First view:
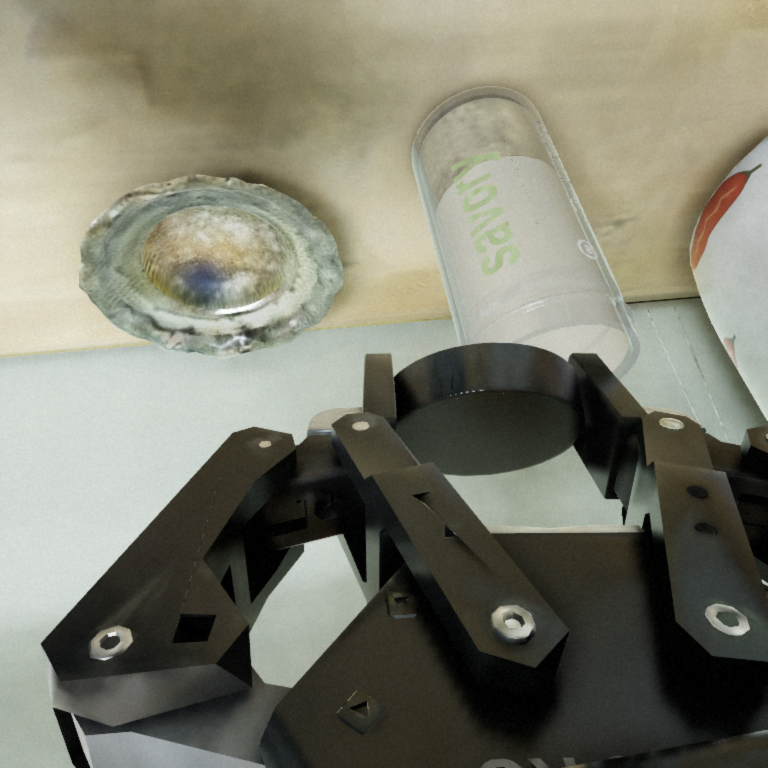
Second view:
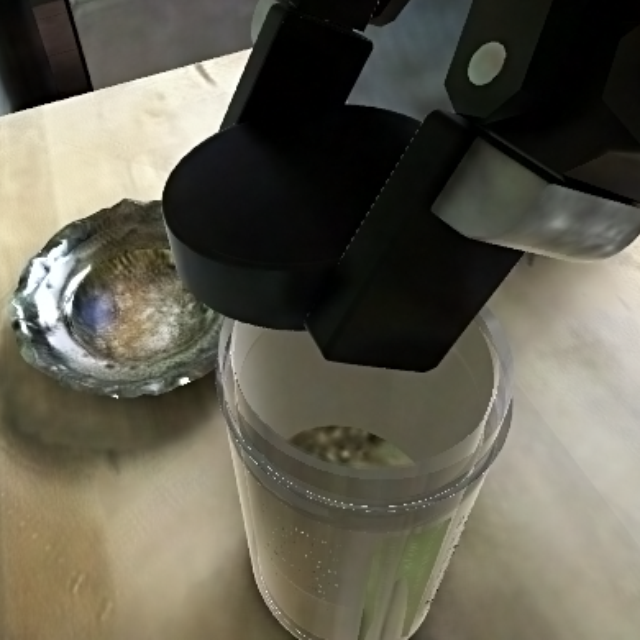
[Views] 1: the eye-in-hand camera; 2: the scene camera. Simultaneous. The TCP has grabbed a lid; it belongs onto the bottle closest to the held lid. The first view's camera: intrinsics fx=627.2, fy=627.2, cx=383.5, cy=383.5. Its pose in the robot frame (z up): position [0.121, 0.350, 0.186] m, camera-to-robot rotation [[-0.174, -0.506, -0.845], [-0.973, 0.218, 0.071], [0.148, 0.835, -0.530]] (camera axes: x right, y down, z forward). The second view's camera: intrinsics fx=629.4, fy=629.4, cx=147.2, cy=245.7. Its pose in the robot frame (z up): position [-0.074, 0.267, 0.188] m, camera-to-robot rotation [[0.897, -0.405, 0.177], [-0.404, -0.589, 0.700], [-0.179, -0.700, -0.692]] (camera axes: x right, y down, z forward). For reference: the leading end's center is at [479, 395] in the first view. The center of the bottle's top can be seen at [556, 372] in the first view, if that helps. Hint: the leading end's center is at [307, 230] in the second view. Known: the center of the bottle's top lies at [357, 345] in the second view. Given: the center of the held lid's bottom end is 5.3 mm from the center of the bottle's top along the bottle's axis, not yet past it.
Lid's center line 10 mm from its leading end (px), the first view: [483, 429]
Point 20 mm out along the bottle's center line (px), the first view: [578, 436]
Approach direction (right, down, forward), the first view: [-0.15, -0.83, 0.53]
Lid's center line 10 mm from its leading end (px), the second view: [302, 186]
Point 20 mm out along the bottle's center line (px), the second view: [364, 262]
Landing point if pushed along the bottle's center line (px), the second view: [307, 250]
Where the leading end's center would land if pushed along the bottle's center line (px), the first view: [474, 379]

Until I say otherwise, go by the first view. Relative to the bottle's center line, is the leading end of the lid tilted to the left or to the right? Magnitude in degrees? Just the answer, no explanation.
Right, 7°

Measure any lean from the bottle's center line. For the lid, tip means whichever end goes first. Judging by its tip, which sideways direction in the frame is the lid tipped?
Right

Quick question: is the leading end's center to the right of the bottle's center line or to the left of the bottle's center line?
Left

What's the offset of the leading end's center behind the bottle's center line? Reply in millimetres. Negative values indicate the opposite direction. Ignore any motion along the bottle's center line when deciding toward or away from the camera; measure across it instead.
-9
